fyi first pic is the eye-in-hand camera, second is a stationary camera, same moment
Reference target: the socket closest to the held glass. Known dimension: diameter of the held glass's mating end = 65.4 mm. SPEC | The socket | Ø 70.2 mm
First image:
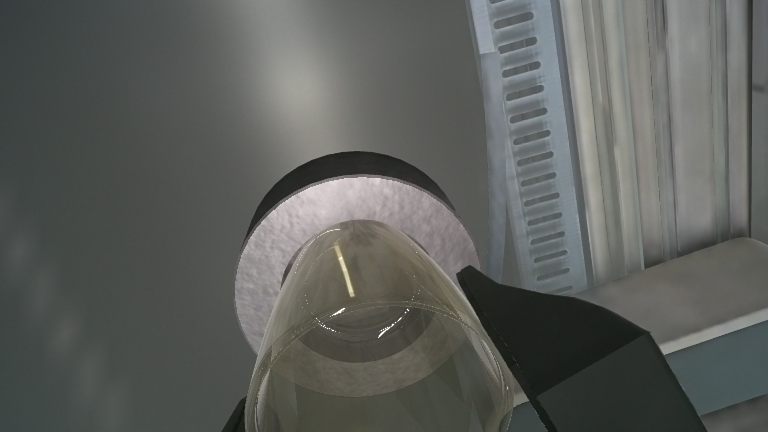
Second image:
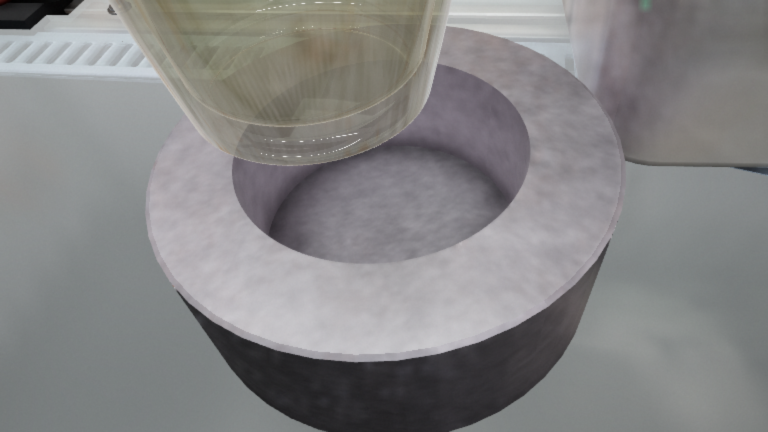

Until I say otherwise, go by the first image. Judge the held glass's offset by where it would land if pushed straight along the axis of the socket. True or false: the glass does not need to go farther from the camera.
False
